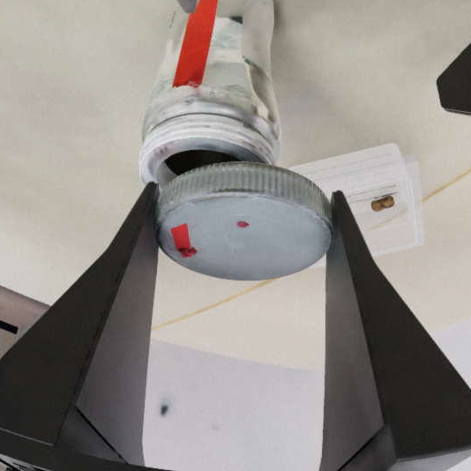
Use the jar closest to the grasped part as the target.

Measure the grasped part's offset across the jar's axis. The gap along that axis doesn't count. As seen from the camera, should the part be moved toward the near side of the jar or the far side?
far
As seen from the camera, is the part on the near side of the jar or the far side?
near
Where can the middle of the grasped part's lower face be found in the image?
(243, 215)
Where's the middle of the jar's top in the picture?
(205, 182)
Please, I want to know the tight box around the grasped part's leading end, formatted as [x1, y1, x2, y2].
[157, 159, 330, 255]
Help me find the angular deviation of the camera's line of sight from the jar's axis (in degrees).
54
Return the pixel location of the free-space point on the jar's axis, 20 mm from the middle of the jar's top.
(200, 234)
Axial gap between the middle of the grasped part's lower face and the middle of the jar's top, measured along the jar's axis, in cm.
1.42 cm
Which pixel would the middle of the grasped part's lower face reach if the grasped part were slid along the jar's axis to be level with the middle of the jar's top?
(245, 178)
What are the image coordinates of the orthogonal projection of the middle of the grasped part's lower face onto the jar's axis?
(201, 218)
